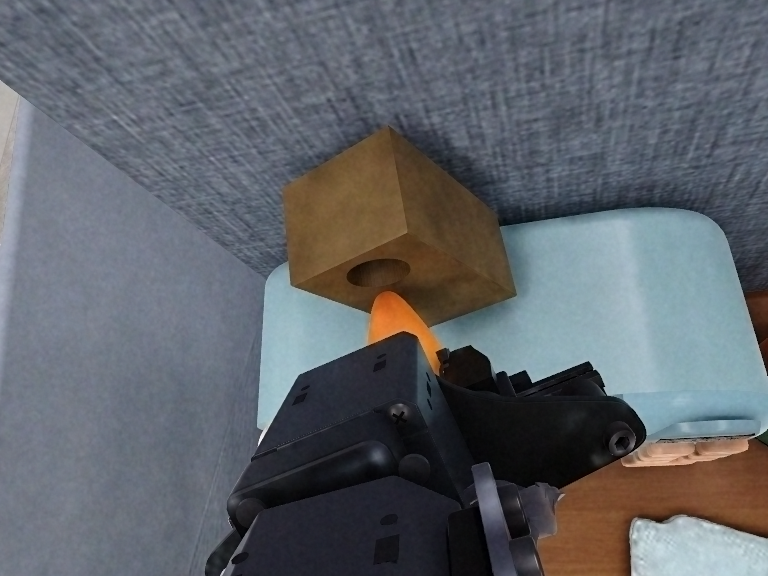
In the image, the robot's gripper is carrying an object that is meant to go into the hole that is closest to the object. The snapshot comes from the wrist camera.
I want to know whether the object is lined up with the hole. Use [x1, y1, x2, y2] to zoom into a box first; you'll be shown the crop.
[310, 240, 450, 380]
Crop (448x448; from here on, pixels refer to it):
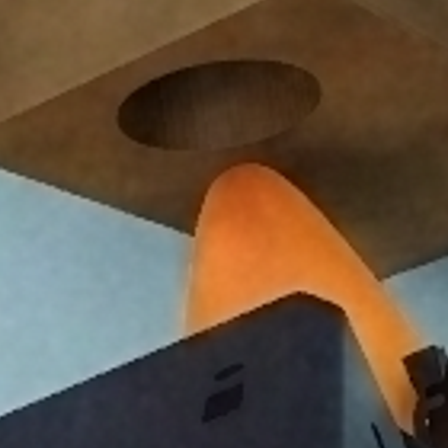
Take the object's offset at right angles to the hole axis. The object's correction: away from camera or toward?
Toward the camera.
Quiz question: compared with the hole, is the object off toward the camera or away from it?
Away from it
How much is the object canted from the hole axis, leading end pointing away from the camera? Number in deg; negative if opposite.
1
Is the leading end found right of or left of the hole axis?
right
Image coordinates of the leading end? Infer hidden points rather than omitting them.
[237, 168]
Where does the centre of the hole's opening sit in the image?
[219, 107]
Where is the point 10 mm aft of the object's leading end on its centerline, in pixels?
[262, 251]
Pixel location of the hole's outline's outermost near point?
[212, 62]
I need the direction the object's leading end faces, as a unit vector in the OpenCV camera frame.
[-0.26, -0.88, 0.40]
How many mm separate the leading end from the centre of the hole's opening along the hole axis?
3.6 mm
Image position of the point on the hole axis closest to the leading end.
[224, 138]
